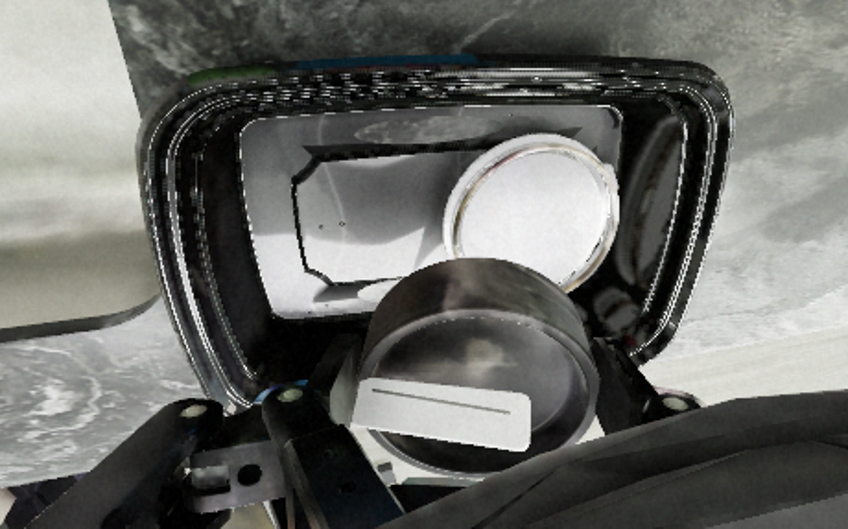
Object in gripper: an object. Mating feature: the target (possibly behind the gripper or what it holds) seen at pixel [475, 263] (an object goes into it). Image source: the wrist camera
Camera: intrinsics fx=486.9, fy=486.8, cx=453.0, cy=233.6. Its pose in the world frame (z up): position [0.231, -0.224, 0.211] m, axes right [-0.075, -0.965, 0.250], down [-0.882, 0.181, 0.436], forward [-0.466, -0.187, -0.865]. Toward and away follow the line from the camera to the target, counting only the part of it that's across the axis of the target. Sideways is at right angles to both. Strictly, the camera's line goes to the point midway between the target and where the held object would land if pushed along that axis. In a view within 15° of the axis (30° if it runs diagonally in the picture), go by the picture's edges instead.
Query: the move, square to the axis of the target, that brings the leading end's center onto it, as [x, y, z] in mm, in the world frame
[13.8, -10.3, 0.0]
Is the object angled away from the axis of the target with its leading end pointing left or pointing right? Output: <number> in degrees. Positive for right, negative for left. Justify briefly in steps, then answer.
Leading end at [475, 346]
50 mm back along its center line: [478, 478]
If it were straight, that would be at [529, 466]
The difference has a component of 50.8 px left
At about 3.8 px/mm, that's 50.8 / 3.8 = 13.4 mm
Its rear end leans asin(13.4 / 50) = 16° that way, so its leading end points right
So: 16
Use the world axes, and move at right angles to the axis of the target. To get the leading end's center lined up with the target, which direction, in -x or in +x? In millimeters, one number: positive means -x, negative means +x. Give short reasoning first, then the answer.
Move right ≈ 14.2 mm, along [0.33, -0.95, 0.00]
Move away from the camera ≈ -9.7 mm, along [-0.95, -0.33, 0.00]
x: 14.2 × 0.33 + -9.7 × -0.95 = 13.9 mm
So: -13.9
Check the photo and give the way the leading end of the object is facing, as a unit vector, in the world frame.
[0.03, -0.27, -0.96]
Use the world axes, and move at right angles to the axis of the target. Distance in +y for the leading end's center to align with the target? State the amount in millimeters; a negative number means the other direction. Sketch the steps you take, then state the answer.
Move right ≈ 14.2 mm, along [0.33, -0.95, 0.00]
Move away from the camera ≈ -9.7 mm, along [-0.95, -0.33, 0.00]
y: 14.2 × -0.95 + -9.7 × -0.33 = -10.3 mm
So: -10.3
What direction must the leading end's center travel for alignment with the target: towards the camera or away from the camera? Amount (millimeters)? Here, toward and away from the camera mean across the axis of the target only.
towards, 9.7 mm
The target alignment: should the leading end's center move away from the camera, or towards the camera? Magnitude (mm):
towards, 9.7 mm
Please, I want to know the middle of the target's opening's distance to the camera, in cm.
19.5 cm
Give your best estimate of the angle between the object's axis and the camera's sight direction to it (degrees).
43 deg
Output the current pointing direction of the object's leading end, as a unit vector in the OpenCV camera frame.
[0.02, -0.50, 0.87]
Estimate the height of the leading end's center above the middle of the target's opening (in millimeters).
31.6 mm
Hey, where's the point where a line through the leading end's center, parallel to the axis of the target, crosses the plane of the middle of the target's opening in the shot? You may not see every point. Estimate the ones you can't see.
[452, 297]
